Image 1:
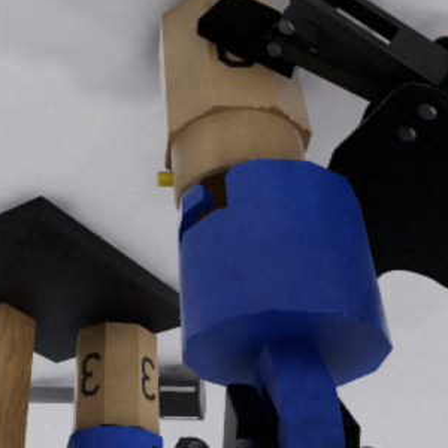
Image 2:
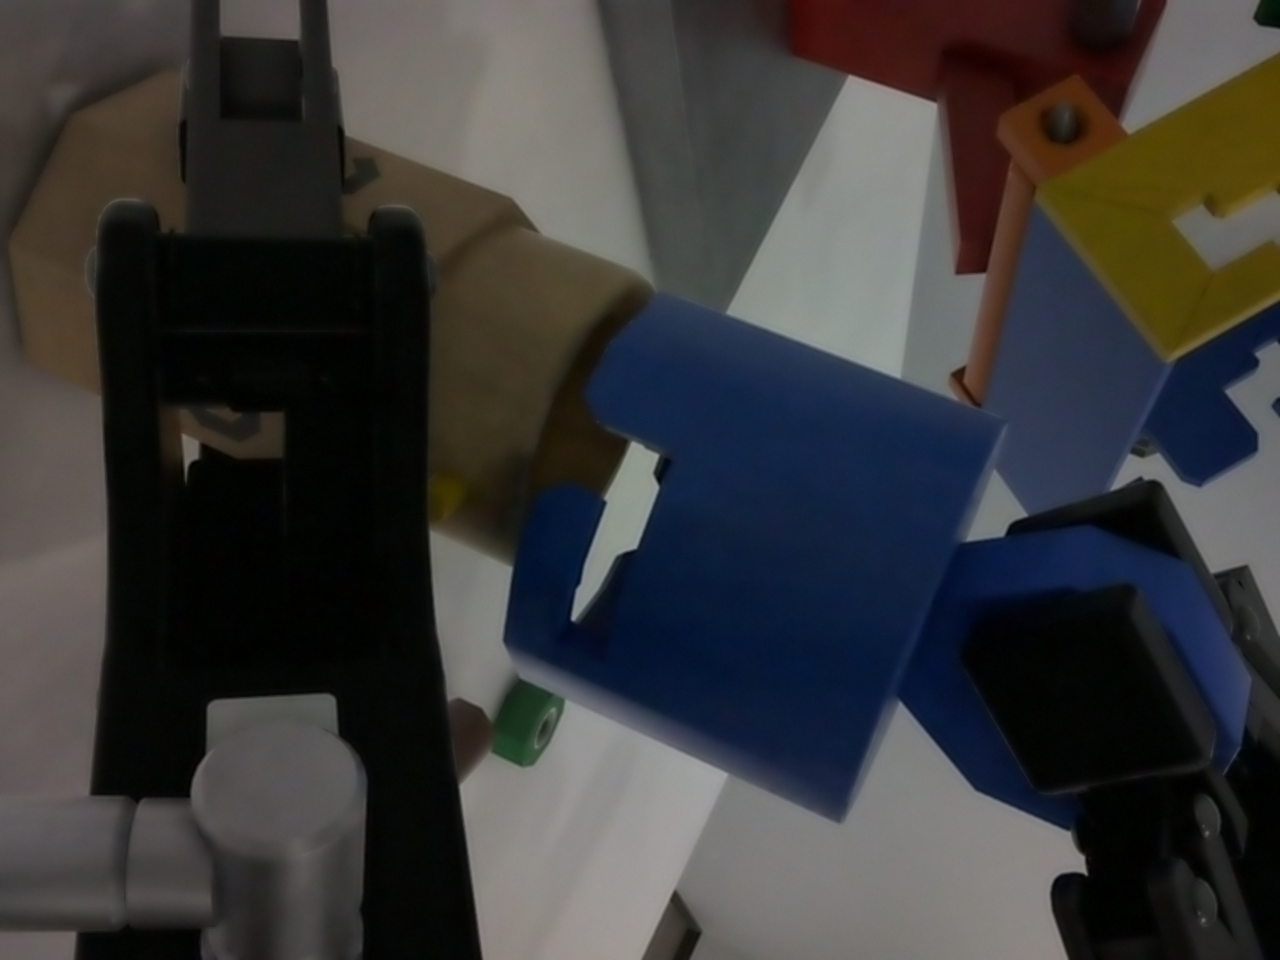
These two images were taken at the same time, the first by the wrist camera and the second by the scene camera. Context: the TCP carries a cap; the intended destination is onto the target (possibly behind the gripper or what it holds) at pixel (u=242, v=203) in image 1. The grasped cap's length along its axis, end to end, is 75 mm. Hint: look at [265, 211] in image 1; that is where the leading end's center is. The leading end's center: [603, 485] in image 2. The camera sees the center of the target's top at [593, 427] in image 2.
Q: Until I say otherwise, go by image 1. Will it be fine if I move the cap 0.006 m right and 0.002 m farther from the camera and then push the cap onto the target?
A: Not yet. That move goes the wrong way. Move the cap 0.006 m left and 0.002 m farther from the camera. Then push it straight on.

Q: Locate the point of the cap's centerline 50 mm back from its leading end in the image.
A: [289, 394]

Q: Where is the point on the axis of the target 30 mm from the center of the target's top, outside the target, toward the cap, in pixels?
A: [255, 301]

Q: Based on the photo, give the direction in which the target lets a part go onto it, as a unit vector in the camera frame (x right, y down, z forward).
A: [0.02, -0.74, 0.67]

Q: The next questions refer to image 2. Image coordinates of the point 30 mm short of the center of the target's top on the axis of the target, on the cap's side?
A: [820, 521]

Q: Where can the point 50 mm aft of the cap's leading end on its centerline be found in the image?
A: [1004, 651]

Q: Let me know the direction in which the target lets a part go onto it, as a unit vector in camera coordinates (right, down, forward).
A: [-0.89, -0.38, 0.25]

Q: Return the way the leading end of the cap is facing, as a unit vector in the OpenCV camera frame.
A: [-0.90, -0.37, 0.24]

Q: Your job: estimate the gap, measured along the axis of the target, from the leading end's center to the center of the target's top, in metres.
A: 0.005 m

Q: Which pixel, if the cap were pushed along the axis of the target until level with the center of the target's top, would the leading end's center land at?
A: [569, 470]

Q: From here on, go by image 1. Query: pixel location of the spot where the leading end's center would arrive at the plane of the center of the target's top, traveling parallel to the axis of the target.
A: [263, 197]
